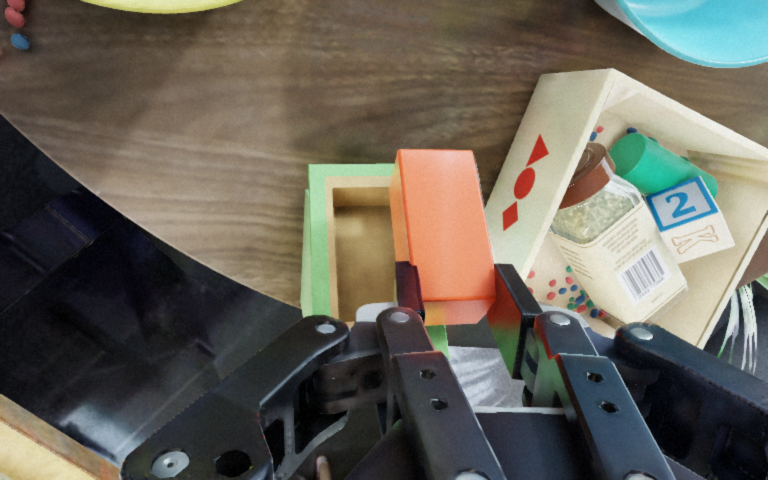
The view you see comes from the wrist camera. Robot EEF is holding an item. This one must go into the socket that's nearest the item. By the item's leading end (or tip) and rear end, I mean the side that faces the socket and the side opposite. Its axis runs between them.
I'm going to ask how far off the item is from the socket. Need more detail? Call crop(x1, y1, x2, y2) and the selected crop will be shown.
crop(320, 90, 690, 460)
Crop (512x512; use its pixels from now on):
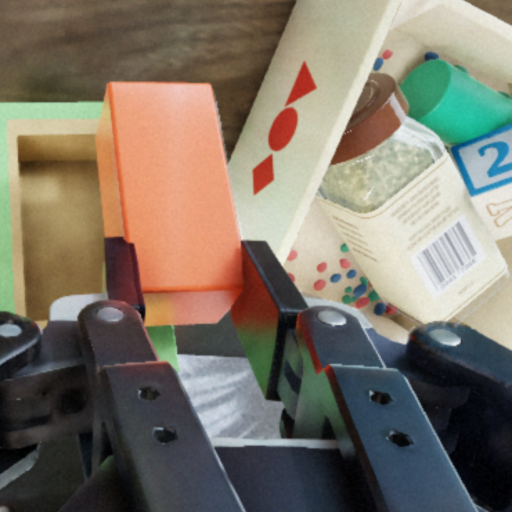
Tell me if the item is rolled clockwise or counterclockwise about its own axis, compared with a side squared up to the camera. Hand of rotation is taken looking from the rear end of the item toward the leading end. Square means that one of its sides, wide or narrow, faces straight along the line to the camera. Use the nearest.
counterclockwise
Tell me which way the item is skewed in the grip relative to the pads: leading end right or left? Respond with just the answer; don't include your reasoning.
left
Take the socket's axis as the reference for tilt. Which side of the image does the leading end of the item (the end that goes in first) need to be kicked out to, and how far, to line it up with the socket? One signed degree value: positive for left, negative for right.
-2°
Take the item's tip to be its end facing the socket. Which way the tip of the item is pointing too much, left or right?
It points too much to the left.
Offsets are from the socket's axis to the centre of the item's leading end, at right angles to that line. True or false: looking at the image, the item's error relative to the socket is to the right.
True
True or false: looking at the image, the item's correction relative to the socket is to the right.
False
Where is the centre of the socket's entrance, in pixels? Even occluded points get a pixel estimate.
(72, 220)
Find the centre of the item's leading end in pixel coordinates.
(152, 226)
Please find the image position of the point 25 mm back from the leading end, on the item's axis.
(174, 185)
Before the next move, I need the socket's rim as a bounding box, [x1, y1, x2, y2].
[16, 133, 134, 321]
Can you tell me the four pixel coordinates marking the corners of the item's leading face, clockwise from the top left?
(94, 137), (186, 137), (217, 323), (113, 328)
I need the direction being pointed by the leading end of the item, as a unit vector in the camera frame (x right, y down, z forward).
[-0.14, 0.44, 0.89]
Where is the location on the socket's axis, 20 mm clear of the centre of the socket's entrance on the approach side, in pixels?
(79, 189)
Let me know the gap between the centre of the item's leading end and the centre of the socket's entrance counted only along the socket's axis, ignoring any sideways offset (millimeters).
7 mm
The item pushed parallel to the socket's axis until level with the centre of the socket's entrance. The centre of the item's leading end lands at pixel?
(148, 235)
